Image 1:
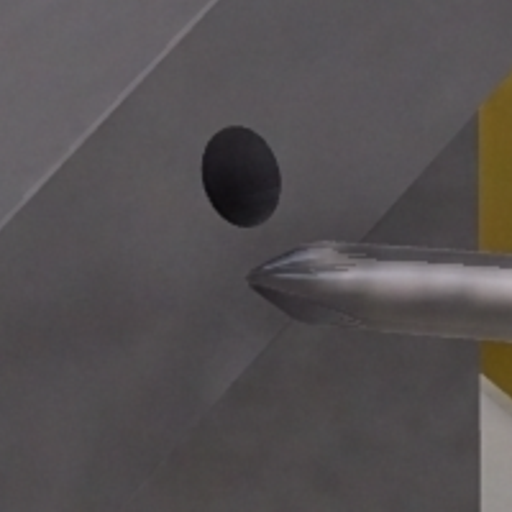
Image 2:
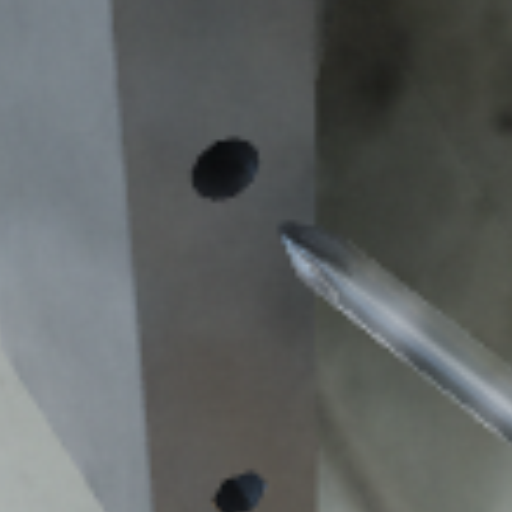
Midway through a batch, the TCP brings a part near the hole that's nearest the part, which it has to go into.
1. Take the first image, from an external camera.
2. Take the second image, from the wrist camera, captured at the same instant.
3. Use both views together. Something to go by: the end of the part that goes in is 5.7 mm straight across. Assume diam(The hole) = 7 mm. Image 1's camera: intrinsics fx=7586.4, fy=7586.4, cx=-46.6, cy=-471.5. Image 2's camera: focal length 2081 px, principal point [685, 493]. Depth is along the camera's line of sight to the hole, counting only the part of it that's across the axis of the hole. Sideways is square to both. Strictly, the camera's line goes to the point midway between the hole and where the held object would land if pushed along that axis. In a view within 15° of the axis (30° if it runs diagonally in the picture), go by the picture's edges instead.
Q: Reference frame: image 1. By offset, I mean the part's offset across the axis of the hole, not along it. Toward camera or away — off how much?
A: 4 mm toward the camera.
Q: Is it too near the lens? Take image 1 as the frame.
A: Yes
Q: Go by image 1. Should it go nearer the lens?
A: No
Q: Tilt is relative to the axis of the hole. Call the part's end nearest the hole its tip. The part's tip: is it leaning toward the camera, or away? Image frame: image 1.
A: toward
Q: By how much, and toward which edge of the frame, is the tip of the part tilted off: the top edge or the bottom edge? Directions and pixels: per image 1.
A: 13° toward the top edge
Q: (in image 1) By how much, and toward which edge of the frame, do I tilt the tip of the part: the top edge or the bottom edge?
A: 13° toward the bottom edge
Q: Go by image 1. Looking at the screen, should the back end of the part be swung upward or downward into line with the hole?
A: upward
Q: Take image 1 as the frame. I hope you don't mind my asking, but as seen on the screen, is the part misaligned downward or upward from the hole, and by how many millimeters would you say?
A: Downward, 7 mm
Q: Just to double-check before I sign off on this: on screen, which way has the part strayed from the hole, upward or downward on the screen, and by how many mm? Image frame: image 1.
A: Downward, 7 mm
